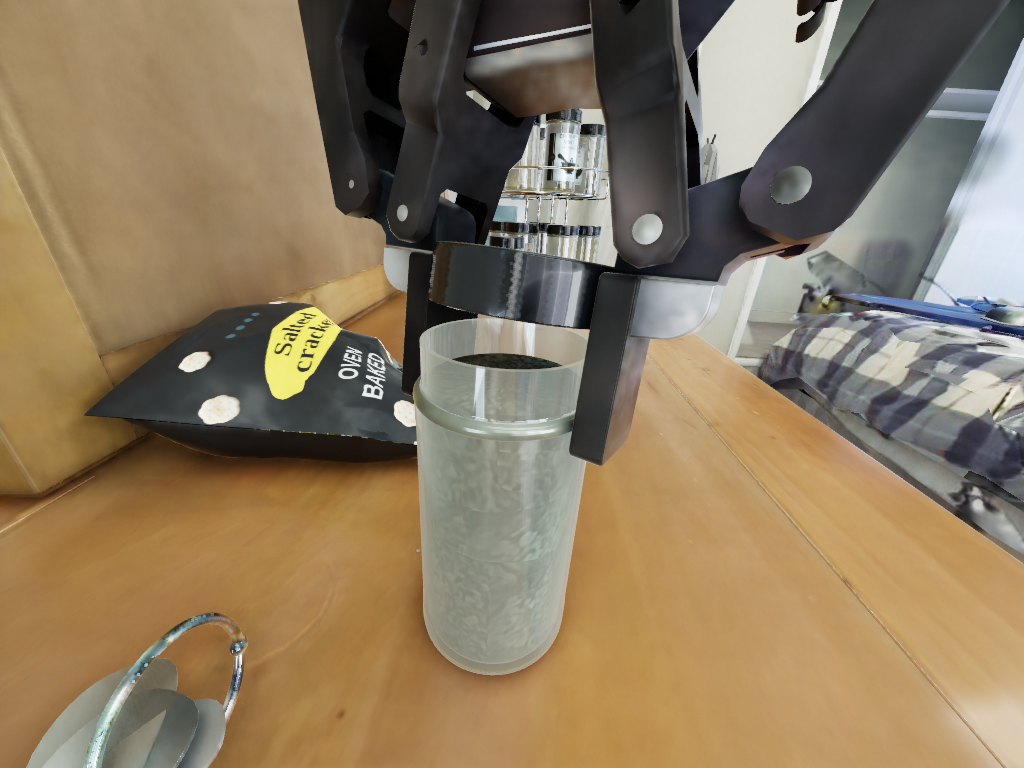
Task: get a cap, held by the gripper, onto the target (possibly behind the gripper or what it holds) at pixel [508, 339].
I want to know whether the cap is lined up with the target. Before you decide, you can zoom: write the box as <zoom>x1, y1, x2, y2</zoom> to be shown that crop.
<zoom>380, 130, 770, 520</zoom>
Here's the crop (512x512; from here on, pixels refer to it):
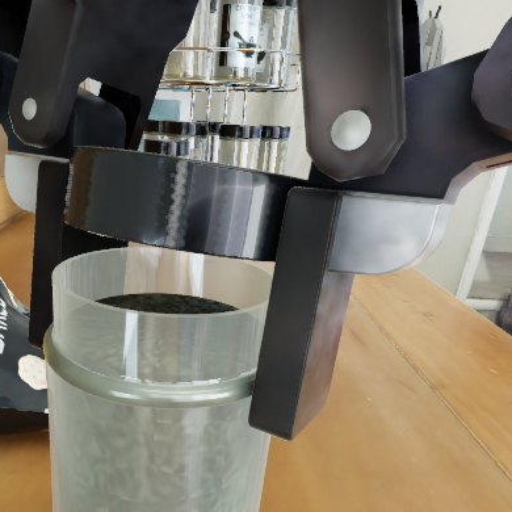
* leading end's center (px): (188, 238)
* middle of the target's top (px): (169, 275)
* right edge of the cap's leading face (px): (310, 257)
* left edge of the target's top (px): (54, 268)
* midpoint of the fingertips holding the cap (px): (169, 383)
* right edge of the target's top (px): (284, 282)
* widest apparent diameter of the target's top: 233 px
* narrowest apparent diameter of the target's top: 69 px
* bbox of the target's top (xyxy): [53, 247, 285, 317]
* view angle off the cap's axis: 85°
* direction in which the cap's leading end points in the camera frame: [-0.15, 0.95, 0.27]
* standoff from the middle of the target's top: 5.4 mm
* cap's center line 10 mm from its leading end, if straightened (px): (192, 181)
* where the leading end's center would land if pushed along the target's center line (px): (186, 267)
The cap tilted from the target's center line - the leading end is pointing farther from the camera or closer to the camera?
closer
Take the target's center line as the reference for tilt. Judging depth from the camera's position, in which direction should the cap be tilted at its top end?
Toward the camera's position
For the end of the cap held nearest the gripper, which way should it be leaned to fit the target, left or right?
left
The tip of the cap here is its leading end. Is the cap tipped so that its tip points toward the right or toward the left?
Its tip points toward the left.
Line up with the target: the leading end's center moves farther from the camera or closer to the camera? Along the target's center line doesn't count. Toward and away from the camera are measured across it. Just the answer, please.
closer
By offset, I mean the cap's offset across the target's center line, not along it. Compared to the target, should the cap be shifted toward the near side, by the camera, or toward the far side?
Toward the near side, 5.5 mm.
